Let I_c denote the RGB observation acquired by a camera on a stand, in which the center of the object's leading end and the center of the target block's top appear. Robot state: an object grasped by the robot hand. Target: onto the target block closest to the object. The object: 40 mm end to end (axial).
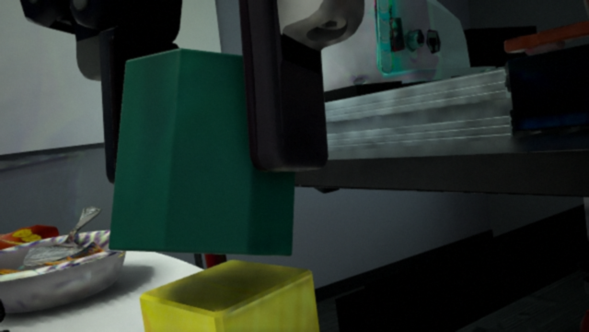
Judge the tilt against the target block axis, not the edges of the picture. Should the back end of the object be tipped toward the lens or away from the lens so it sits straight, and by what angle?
Toward the lens, 13°
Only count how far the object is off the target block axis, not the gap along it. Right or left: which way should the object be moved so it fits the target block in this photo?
right
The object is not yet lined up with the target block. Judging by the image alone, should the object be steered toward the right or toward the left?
Toward the right
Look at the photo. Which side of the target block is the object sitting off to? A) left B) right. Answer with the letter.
A
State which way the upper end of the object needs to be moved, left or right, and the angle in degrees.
Left, 12 degrees
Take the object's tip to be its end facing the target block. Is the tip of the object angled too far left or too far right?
Too far left
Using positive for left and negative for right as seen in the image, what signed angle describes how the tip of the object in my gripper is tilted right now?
12°
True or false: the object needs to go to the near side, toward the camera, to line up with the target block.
False
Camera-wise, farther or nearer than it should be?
Nearer
